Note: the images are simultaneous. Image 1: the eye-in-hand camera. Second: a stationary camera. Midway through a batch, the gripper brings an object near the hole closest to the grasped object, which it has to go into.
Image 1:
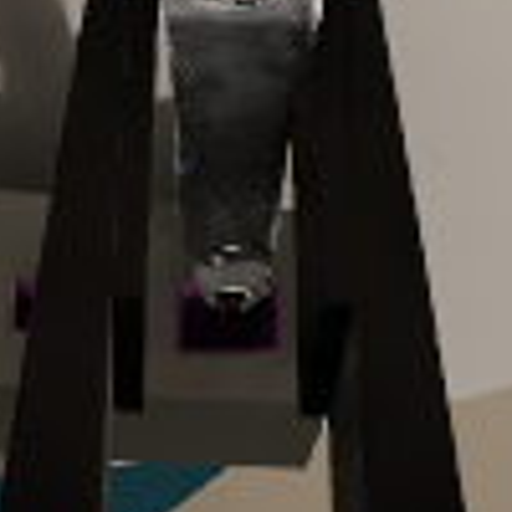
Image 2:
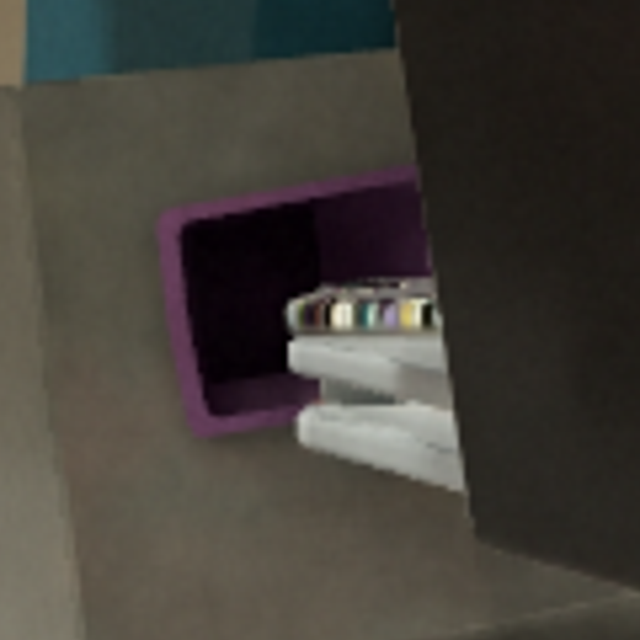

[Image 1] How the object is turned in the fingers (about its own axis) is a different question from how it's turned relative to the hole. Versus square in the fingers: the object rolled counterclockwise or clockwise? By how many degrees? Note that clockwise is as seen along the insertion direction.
clockwise, 2°

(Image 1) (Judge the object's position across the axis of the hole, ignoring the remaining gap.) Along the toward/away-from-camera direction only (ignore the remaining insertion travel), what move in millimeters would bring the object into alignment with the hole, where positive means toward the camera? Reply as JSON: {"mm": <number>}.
{"mm": 3}

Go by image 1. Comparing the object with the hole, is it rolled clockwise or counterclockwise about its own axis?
clockwise

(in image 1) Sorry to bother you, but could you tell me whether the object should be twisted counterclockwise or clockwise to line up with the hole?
Counterclockwise
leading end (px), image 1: (231,290)
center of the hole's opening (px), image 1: (229,318)
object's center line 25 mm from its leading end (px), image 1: (234,184)
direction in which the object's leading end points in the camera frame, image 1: [0.00, 0.64, 0.77]
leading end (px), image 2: (340,355)
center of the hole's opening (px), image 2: (314,297)
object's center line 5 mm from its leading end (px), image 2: (388,360)
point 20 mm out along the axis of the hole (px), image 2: (476,310)
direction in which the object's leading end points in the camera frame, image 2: [-0.62, -0.03, 0.78]
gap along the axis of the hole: 3 mm
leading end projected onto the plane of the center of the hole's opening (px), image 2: (320,352)
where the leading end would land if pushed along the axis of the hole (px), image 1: (229,299)
